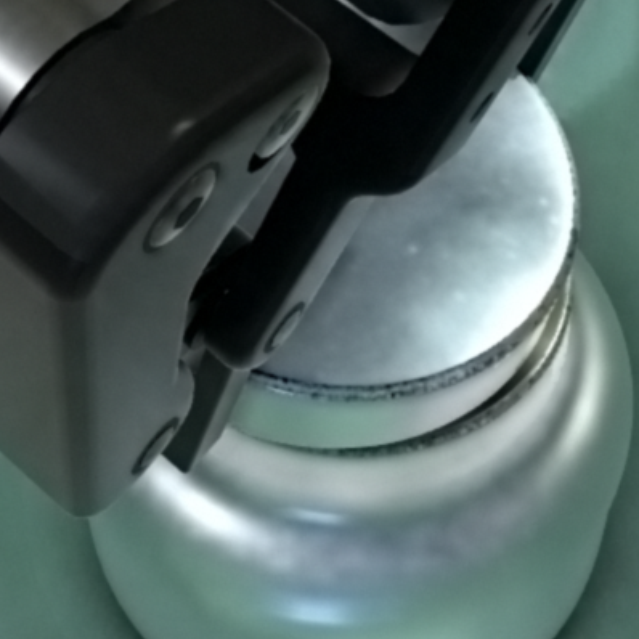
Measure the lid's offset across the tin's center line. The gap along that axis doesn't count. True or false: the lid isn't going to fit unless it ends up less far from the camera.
True
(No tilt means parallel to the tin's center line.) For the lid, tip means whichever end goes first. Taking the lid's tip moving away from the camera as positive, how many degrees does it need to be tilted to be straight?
-5°
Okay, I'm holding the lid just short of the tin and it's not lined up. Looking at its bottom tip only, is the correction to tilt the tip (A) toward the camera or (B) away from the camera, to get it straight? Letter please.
A
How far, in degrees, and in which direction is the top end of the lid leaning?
7° to the right
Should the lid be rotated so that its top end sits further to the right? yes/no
no
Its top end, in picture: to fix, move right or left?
left
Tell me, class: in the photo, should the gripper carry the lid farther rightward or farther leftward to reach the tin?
It should carry it farther rightward.
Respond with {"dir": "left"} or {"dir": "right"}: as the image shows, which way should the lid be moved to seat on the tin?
{"dir": "right"}
